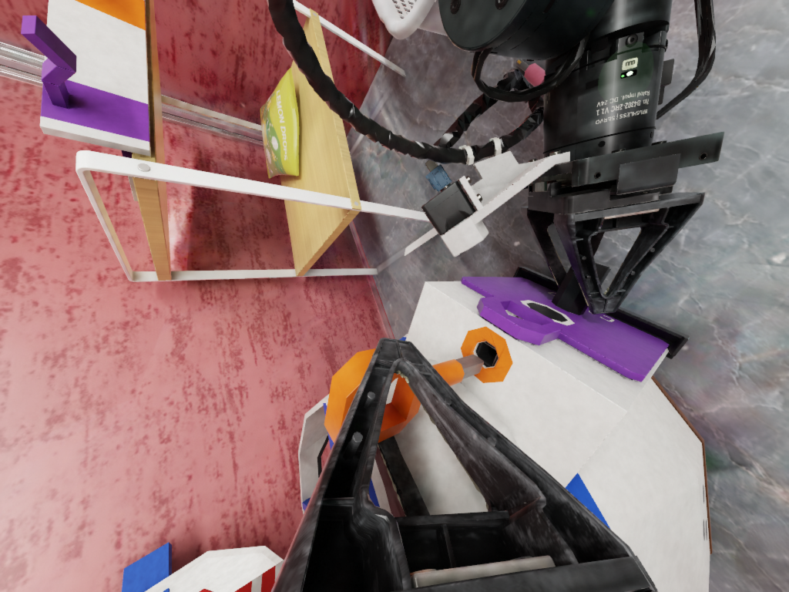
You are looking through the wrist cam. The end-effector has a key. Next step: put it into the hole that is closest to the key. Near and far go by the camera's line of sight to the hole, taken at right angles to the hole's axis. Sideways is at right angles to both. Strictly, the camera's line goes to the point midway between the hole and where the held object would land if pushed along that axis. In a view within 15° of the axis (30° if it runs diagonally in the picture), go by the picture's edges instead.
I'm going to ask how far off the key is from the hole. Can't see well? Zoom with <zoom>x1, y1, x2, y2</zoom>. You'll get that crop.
<zoom>420, 330, 520, 430</zoom>
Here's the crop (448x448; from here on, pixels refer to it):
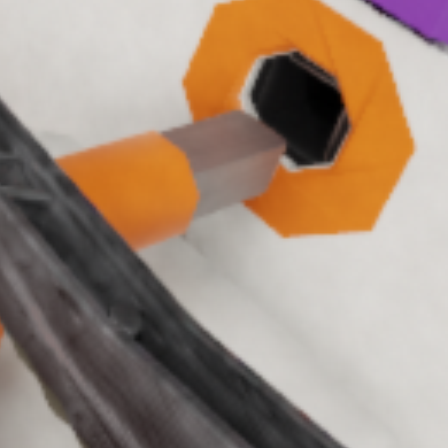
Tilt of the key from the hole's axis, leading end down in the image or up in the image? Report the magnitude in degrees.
0°
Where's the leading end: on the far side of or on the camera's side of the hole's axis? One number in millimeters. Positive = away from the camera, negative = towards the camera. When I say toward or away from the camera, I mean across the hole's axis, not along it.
2.6
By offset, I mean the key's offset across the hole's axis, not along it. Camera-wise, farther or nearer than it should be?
Farther
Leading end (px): (264, 146)
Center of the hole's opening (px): (289, 112)
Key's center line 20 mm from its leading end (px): (166, 179)
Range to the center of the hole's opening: 17.0 cm
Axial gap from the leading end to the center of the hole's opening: 4.5 mm
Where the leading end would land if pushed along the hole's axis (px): (283, 139)
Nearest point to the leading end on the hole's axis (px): (270, 118)
